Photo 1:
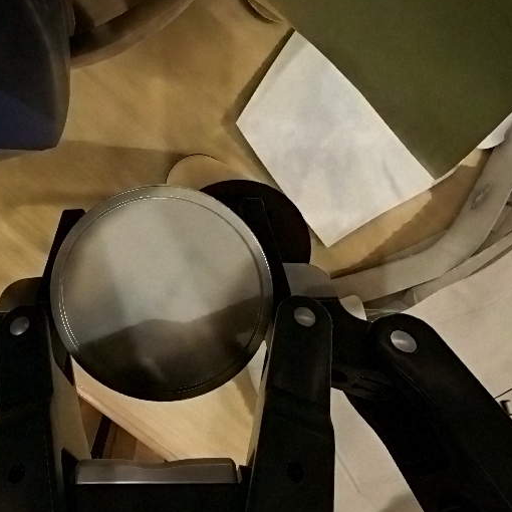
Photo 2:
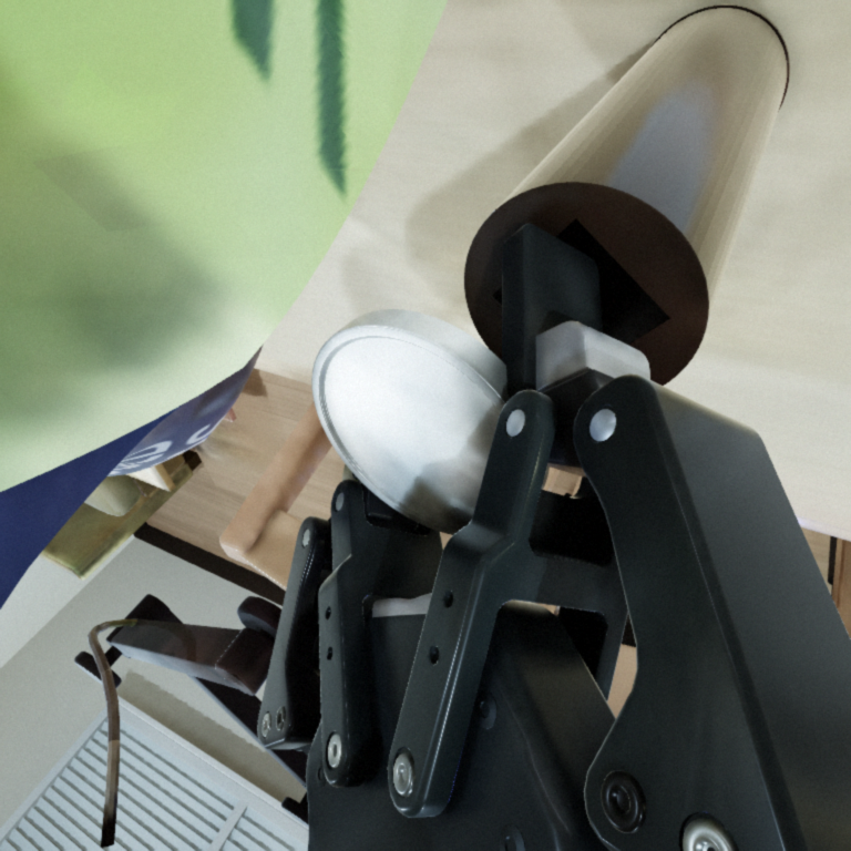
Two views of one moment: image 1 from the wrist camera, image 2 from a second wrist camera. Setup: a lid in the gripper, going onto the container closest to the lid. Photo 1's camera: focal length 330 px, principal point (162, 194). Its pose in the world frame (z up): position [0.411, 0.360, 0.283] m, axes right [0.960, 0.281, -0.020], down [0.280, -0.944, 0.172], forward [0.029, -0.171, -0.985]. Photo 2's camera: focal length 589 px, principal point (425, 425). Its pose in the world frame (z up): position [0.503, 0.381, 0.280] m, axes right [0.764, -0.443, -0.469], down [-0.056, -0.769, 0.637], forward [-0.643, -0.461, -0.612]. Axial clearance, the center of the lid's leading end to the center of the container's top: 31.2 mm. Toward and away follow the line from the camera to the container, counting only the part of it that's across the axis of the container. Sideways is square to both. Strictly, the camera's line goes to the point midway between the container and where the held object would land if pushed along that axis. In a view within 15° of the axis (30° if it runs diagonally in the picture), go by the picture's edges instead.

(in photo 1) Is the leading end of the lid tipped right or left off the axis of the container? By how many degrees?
0 degrees

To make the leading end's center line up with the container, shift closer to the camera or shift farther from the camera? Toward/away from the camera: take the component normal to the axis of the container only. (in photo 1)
Farther

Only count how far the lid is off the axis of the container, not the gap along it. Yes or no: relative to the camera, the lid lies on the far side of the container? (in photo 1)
No

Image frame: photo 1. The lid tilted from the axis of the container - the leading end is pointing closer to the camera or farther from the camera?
Farther

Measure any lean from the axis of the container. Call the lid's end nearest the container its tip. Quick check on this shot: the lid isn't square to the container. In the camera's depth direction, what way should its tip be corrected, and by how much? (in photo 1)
Toward the camera, 4°
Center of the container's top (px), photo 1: (235, 253)
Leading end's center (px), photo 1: (161, 287)
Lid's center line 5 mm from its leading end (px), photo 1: (160, 294)
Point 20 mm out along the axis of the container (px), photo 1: (249, 276)
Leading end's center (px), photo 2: (431, 423)
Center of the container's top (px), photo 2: (574, 306)
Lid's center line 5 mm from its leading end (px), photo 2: (419, 436)
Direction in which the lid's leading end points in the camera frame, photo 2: [0.53, -0.59, 0.62]
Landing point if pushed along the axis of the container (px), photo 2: (487, 345)
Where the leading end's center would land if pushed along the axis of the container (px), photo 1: (163, 248)
